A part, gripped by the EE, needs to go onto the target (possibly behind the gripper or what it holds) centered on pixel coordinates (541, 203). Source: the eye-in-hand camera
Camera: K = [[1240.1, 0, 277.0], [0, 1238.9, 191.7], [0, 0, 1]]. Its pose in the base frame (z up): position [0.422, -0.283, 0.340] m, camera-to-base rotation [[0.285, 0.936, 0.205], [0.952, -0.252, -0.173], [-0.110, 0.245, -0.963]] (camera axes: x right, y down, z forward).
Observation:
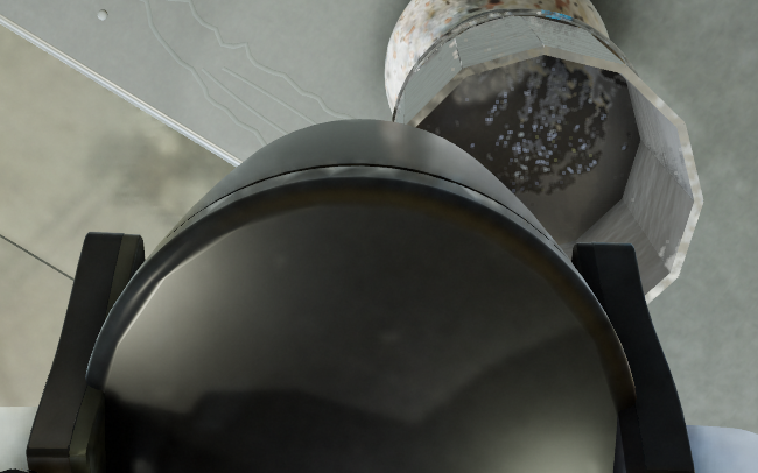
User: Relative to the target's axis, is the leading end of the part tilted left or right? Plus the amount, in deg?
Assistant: 2.6 deg left
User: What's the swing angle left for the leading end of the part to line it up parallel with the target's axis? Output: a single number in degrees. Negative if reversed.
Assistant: -2.6
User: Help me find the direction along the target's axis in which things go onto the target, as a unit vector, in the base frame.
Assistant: [0.00, 0.00, -1.00]
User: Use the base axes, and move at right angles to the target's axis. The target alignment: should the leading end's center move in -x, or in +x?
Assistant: +x
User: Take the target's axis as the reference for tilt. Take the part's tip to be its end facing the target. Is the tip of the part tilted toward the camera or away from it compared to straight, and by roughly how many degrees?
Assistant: Toward the camera, 1.7°
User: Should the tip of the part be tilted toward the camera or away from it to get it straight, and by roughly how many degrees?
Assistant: Away from the camera, 1.7°
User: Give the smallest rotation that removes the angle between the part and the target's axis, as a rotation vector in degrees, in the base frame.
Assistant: [2, -2, 0]
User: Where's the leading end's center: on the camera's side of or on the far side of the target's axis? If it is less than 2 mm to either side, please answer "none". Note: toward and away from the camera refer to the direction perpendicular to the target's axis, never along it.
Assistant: Far side
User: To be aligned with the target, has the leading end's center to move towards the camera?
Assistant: Yes
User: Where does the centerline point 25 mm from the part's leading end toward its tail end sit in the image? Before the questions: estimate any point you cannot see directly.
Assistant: (360, 354)
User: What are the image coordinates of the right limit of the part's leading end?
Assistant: (535, 269)
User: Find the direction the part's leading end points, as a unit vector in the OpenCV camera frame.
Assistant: [0.06, -0.27, 0.96]
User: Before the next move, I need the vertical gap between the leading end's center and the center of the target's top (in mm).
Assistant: 22
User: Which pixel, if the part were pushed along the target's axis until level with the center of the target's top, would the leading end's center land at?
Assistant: (366, 243)
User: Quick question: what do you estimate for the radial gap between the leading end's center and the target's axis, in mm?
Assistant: 29
